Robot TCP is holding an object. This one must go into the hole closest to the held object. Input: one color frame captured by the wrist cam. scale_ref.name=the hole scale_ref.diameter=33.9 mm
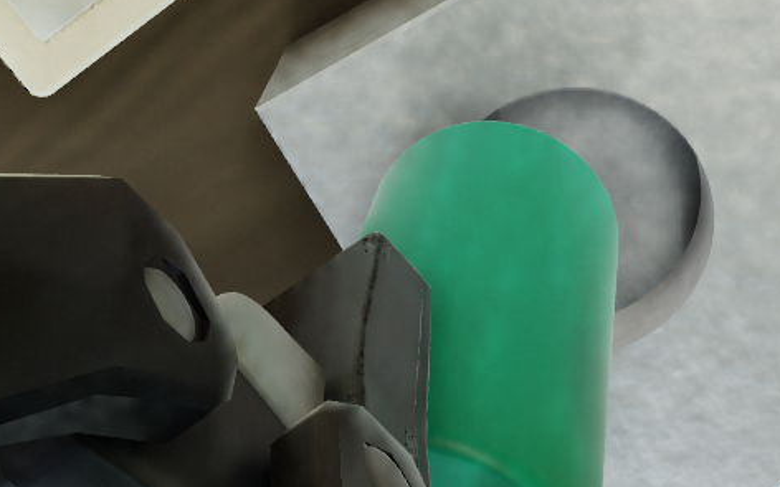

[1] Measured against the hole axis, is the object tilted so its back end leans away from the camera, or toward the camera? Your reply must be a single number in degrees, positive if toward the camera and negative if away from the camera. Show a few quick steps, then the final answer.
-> Leading end at (493, 232)
30 mm back along its center line: (458, 374)
If it were straight, that would be at (498, 340)
The difference has a component of 31.1 px away from the camera
At about 9.7 px/mm, that's 31.1 / 9.7 = 3.2 mm
Its back end leans asin(3.2 / 30) = 6° that way, so its leading end points toward the camera
Final answer: -6

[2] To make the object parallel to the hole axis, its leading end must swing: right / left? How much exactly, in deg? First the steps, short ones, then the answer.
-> Leading end at (493, 232)
30 mm back along its center line: (458, 374)
If it were straight, that would be at (498, 340)
The difference has a component of 44.6 px left
At about 10.44 px/mm, that's 44.6 / 10.44 = 4.3 mm
Its back end leans asin(4.3 / 30) = 8° that way, so its leading end points right
Final answer: left, 8°

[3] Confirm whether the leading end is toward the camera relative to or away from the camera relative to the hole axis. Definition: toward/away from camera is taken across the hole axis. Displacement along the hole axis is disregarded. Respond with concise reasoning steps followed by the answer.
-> Leading end at (493, 232), hole at (571, 224)
Gap along the axis ≈ 9.2 mm
Pushed straight in, it lands at (492, 206)
Its miss has a component of 27.0 px toward the camera
Scale that way ≈ 7.9 px/mm
Offset = 27.0 / 7.9 = 3.4 mm
Final answer: toward

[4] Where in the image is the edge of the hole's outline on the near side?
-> (556, 87)

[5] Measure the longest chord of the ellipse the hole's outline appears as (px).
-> 283 px

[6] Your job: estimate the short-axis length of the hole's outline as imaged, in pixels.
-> 267 px

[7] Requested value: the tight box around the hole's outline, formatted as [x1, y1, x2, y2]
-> [431, 87, 713, 356]

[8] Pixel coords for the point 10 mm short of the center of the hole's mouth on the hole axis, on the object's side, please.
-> (577, 254)

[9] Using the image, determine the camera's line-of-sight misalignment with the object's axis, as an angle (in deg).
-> 28°

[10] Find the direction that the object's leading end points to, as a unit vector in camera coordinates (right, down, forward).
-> [0.18, -0.35, 0.92]

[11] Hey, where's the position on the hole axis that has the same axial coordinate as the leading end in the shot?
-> (577, 252)
